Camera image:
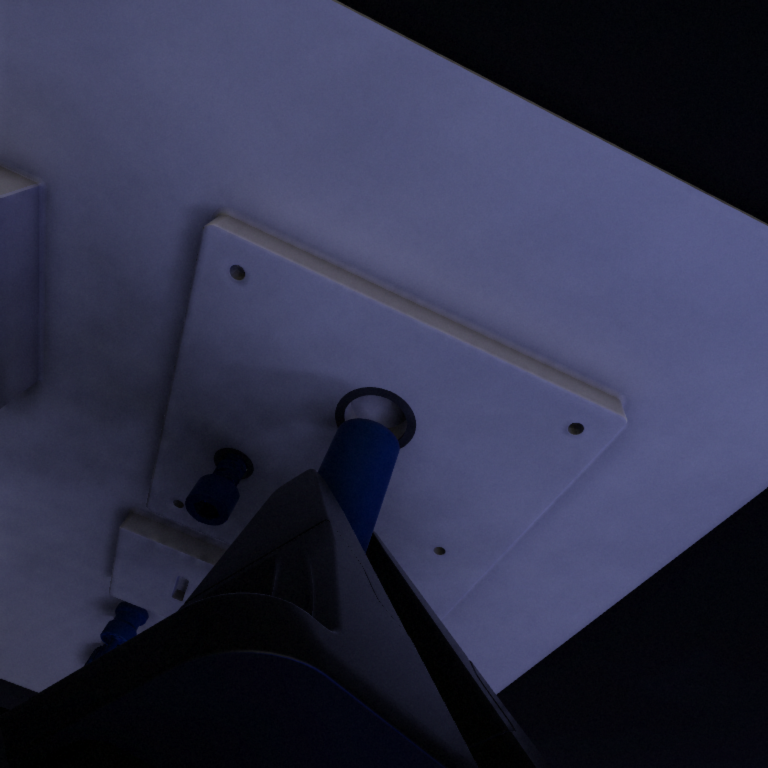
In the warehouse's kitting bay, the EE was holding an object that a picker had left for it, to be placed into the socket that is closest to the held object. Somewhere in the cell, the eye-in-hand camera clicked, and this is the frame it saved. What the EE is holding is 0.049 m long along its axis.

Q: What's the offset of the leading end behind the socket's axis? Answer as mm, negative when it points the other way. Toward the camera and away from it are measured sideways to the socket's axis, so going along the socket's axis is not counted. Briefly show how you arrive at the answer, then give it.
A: Leading end at x=368, y=440, socket at x=375, y=421
Gap along the axis ≈ 11.8 mm
Pushed straight in, it lands at x=377, y=412
Its miss has a component of 9.4 px toward the viewer
Scale that way ≈ 2.93 px/mm
Offset = 9.4 / 2.93 = 3.2 mm
Answer: -3.2
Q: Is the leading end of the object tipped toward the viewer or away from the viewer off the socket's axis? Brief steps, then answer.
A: If it were straight, the object would be seen about 42° from end-on
It's seen about 50° from end-on
Its tail end leans 50 - 42 = 8° away from the viewer, so its leading end points toward the viewer
Answer: toward
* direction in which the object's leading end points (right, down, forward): [0.26, -0.64, 0.72]
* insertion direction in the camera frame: [0.17, -0.55, 0.82]
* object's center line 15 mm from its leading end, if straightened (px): x=355, y=483
